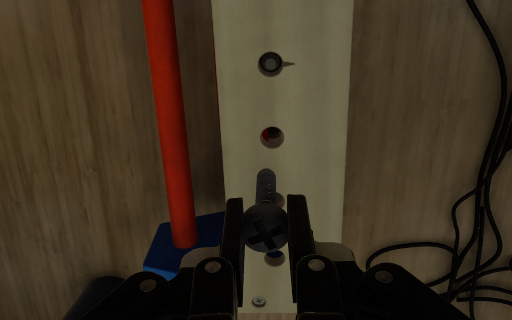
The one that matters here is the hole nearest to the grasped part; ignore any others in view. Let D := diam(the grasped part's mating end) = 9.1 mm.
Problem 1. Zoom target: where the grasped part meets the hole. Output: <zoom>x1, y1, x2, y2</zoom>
<zoom>240, 110, 350, 220</zoom>
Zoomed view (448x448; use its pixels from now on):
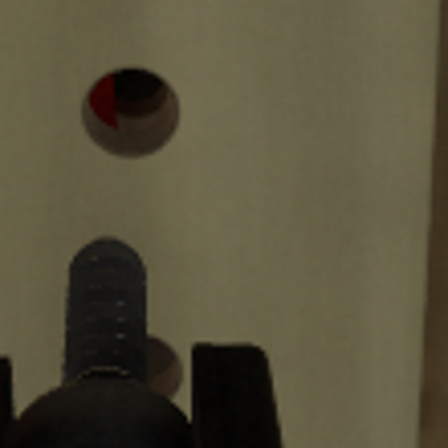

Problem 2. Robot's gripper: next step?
Swing the grasped part's rear end 2.7 degrees nearer to the camera, pivoting on its leading end. Shift the grasped part 2.7 mm to the right and 4.7 mm nearer to the camera. Then guide it straight in.

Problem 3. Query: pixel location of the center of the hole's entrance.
(131, 113)

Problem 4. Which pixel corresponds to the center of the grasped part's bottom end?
(107, 255)

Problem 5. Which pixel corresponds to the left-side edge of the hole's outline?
(85, 112)

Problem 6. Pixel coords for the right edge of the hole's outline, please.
(176, 113)

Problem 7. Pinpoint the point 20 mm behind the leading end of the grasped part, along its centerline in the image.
(105, 344)

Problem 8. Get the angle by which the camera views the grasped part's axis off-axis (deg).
28.9 degrees

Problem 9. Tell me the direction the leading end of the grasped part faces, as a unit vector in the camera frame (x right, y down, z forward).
[0.03, -0.46, 0.89]

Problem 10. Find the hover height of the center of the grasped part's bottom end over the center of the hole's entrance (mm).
33.9 mm

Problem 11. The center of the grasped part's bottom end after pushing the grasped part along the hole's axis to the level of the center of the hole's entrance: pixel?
(110, 145)

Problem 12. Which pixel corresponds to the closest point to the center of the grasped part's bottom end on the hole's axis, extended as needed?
(131, 220)
